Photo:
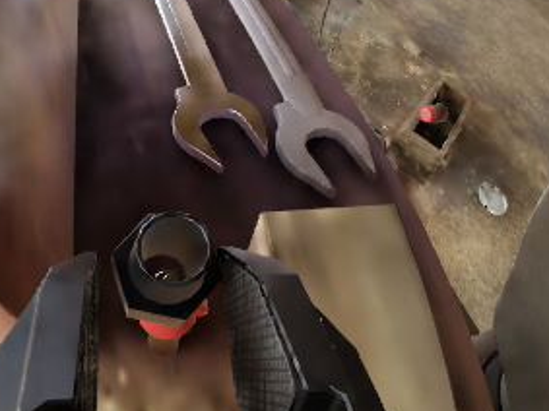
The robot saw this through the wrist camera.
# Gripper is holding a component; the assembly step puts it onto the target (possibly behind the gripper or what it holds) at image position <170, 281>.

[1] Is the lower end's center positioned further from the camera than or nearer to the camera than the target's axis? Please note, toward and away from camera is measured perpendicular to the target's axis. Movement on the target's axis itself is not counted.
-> nearer

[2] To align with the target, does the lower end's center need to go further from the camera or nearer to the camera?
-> further

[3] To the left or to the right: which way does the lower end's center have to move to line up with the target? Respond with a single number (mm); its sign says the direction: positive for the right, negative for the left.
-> 2

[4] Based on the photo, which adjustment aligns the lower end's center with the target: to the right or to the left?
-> right

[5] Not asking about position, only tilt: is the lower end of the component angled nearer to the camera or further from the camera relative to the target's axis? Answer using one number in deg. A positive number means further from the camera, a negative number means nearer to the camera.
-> 14

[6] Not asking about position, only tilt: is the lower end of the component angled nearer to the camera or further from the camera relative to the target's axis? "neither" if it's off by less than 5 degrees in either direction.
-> further

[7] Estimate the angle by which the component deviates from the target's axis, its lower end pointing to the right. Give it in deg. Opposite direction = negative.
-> -4

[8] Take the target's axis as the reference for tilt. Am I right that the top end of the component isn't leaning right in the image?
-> No
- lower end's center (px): (161, 280)
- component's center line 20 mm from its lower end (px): (169, 260)
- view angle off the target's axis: 25 degrees
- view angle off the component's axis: 12 degrees
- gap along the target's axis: 10 mm
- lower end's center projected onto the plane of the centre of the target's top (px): (160, 296)
